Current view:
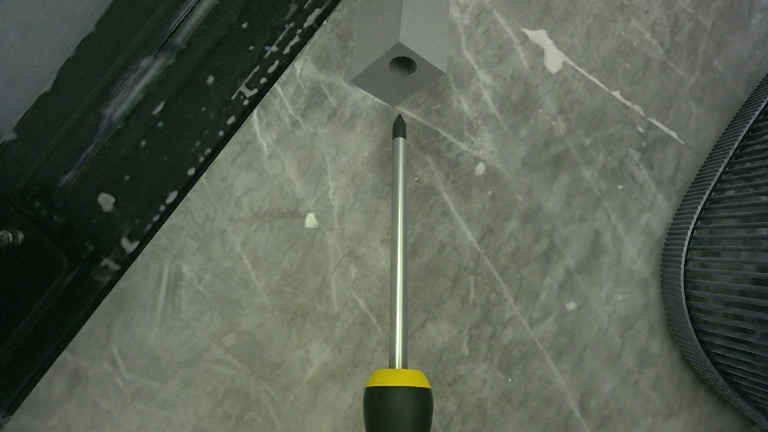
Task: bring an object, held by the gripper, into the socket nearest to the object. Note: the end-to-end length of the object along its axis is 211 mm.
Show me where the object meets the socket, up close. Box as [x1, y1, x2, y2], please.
[330, 30, 480, 180]
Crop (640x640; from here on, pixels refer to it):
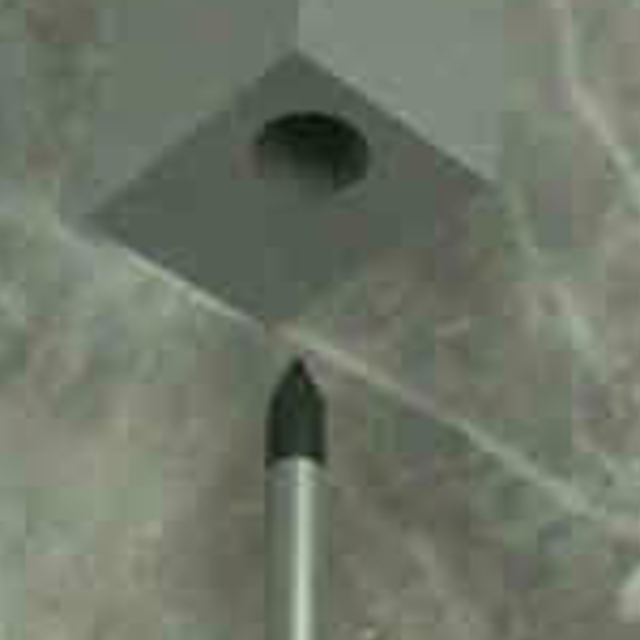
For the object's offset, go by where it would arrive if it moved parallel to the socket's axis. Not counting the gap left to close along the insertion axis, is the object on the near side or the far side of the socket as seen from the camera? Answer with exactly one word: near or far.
far
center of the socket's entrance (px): (310, 155)
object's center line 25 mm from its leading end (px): (296, 575)
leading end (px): (297, 360)
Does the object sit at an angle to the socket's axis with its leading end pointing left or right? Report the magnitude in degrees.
left, 4 degrees
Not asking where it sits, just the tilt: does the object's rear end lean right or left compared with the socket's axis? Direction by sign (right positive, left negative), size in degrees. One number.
4
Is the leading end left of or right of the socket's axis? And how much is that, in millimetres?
right, 0.6 mm
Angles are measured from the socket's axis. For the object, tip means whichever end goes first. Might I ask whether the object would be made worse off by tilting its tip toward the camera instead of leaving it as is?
No
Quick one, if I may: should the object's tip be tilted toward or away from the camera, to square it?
Toward
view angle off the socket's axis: 49 degrees
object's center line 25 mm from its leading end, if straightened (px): (275, 586)
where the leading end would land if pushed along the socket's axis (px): (311, 201)
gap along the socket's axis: 19.2 mm
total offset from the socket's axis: 6.7 mm
